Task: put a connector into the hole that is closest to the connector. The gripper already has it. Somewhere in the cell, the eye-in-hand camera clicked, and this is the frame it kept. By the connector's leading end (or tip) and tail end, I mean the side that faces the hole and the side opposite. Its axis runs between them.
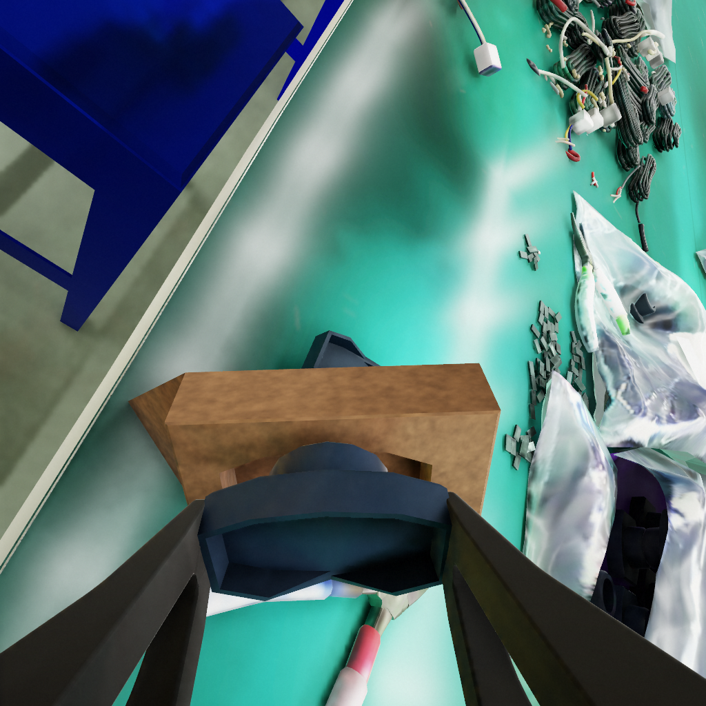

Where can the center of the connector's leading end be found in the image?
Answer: [328, 473]
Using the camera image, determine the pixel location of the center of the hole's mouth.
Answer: [328, 498]
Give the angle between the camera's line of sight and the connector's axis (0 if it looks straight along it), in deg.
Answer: 47
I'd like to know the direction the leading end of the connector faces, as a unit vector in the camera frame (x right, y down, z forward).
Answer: [-0.03, -0.56, 0.83]
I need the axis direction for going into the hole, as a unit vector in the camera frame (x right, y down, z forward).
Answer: [-0.04, -0.54, 0.84]
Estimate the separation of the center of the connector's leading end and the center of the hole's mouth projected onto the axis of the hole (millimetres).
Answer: 6.9
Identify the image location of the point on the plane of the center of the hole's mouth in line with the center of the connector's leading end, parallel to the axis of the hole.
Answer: [328, 453]
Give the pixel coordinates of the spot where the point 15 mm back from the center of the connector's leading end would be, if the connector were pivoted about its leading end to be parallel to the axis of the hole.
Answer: [329, 524]
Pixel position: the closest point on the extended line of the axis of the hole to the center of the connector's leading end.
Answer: [327, 519]
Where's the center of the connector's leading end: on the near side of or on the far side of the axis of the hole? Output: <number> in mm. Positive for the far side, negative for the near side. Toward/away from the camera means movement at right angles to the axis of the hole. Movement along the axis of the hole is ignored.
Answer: -16.5
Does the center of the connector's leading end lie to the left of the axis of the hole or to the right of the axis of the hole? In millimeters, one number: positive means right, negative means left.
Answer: 0.2
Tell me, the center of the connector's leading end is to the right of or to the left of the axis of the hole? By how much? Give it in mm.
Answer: 0.2 mm right
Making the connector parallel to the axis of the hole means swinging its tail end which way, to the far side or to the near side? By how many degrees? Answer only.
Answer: 1° to the near side
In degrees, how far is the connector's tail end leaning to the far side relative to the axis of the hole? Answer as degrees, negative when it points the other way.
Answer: 1
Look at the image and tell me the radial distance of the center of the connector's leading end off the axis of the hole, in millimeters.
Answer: 16.5
